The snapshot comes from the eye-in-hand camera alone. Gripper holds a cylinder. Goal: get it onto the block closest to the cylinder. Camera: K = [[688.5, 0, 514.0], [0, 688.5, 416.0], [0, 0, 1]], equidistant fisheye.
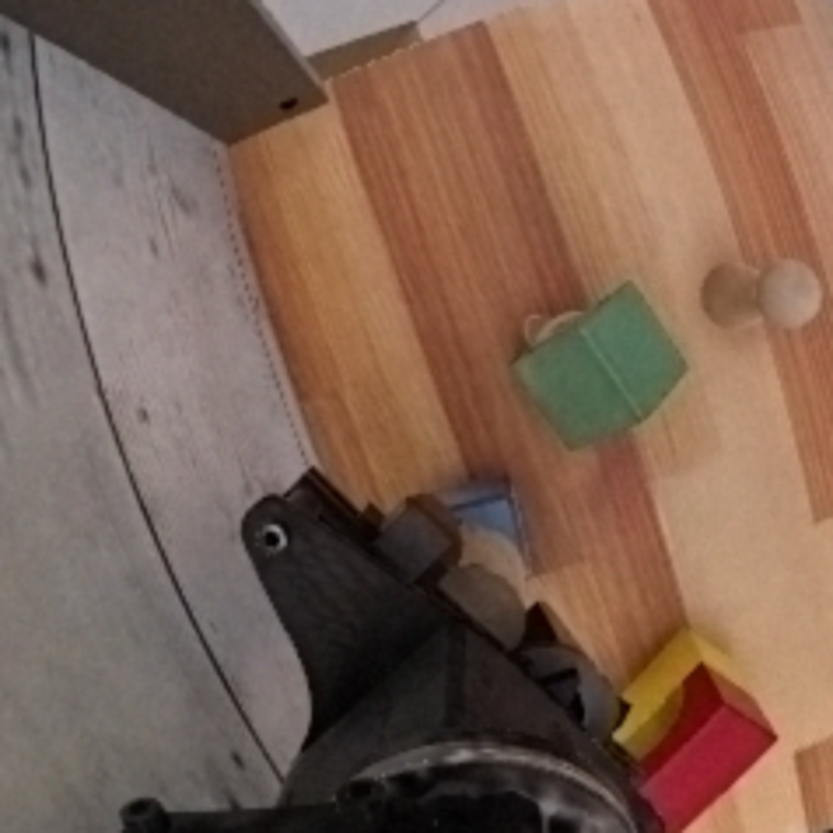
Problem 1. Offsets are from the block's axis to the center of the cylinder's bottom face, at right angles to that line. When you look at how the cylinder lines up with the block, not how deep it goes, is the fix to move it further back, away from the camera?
Yes

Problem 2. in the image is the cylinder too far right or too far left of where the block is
too far left
